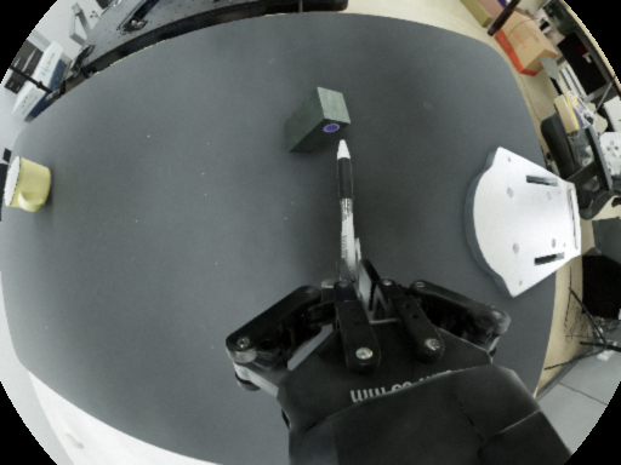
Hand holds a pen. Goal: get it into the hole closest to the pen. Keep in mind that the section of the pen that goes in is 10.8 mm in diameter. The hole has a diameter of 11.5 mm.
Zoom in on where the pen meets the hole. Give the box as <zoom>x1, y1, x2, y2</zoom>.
<zoom>270, 90, 400, 220</zoom>
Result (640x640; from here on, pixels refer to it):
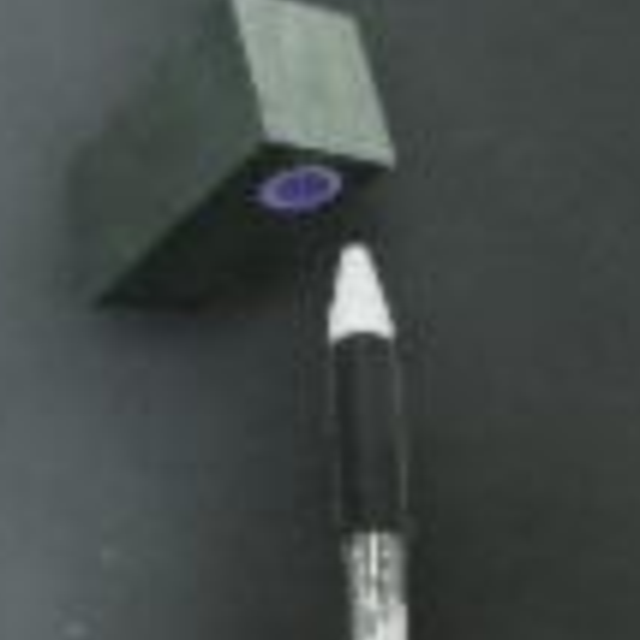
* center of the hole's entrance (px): (300, 188)
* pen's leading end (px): (354, 251)
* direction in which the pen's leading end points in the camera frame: [-0.01, -0.98, 0.17]
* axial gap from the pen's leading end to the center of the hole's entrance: 14.4 mm
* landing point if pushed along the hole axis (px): (336, 181)
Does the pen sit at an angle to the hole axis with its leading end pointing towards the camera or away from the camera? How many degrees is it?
away, 8°
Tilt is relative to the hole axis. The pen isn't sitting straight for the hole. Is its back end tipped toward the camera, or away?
Toward
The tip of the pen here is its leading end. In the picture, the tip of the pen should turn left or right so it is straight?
left
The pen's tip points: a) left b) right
b
